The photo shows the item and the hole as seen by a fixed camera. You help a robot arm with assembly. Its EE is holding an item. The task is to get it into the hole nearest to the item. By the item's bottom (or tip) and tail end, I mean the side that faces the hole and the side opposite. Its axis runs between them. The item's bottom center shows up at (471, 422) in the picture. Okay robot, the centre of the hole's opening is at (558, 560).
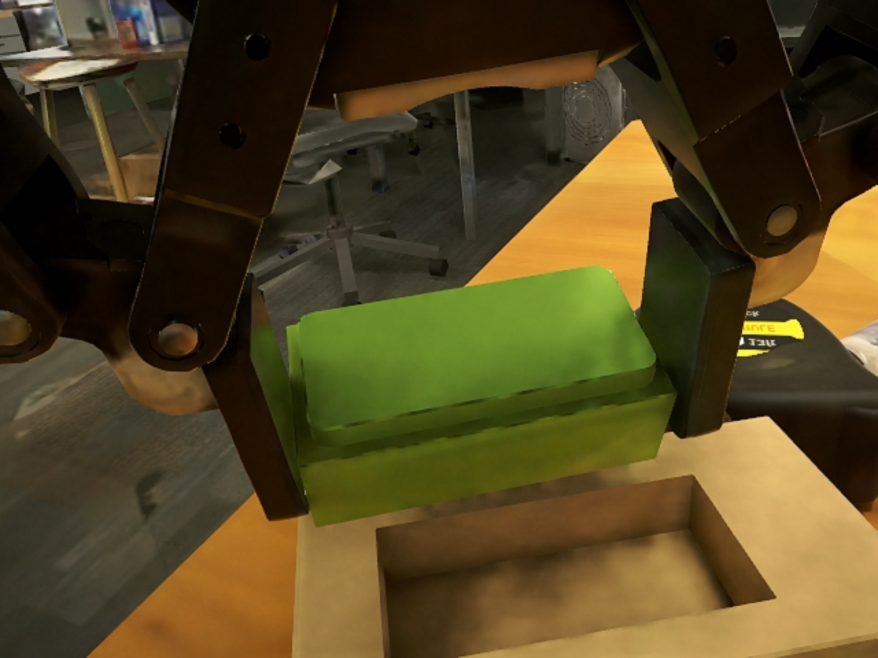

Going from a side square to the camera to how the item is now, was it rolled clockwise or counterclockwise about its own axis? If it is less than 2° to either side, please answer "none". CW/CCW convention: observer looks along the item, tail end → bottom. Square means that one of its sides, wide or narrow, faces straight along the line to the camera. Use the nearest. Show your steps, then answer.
Across its bottom, its midline runs from (307, 454) to (626, 393)
Square to the camera, that would run from (308, 421) to (636, 424)
So it's rolled about 14° counterclockwise
=> counterclockwise
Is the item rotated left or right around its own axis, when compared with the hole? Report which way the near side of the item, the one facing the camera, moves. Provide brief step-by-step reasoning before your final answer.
Across its bottom, its midline runs from (307, 454) to (626, 393)
Matched to the hole, that would run from (307, 447) to (629, 399)
So it's rolled about 3° right
=> right
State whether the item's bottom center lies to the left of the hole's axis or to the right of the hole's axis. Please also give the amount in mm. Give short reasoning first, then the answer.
Bottom at (471, 422), hole at (558, 560)
Gap along the axis ≈ 16.2 mm
Pushed straight in, it lands at (477, 487)
Its miss has a component of 75.8 px left
Scale that way ≈ 5.24 px/mm
Offset = 75.8 / 5.24 = 14.5 mm
=> 14.5 mm left
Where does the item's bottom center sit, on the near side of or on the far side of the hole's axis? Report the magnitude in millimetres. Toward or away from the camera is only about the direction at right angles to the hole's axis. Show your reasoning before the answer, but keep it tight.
Bottom at (471, 422), hole at (558, 560)
Gap along the axis ≈ 16.2 mm
Pushed straight in, it lands at (477, 487)
Its miss has a component of 75.6 px to the far side
Scale that way ≈ 3.66 px/mm
Offset = 75.6 / 3.66 = 20.7 mm
=> 20.7 mm to the far side
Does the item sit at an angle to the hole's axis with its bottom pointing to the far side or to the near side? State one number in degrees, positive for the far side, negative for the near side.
19
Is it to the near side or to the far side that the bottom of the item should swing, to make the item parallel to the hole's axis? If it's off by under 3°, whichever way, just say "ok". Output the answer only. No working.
near side
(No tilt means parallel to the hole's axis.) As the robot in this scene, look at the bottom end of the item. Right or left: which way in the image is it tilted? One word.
left
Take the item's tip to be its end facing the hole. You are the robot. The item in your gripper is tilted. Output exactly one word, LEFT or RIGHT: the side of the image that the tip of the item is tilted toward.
LEFT
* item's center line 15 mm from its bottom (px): (471, 373)
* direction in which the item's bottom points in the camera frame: [0.03, 0.68, 0.73]
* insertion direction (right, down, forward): [0.10, 0.88, 0.47]
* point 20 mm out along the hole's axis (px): (555, 471)
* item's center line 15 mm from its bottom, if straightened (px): (464, 356)
